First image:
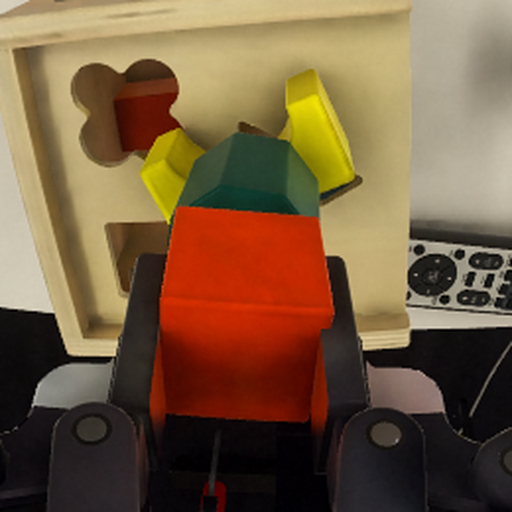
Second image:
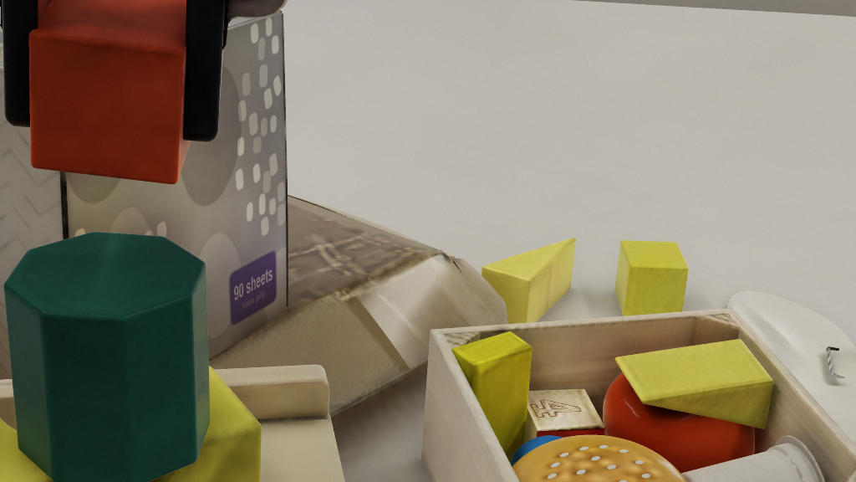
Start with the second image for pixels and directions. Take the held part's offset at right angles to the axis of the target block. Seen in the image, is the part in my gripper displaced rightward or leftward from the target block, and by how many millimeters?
Rightward, 3 mm
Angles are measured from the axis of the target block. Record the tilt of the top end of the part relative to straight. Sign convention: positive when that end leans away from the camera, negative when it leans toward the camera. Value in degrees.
-5°
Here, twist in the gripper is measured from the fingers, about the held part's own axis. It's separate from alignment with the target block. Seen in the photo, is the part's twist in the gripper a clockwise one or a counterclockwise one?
It's a clockwise twist.
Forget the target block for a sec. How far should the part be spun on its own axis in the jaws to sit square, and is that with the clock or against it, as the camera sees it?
4 degrees against the clock
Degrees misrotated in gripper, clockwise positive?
+4°
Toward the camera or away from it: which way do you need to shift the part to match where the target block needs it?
Toward
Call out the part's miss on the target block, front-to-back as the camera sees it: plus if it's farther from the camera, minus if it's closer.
+12 mm
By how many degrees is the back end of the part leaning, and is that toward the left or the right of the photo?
3°, toward the right.
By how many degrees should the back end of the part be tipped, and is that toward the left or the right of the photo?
3°, toward the left.
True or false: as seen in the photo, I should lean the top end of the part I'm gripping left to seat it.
True
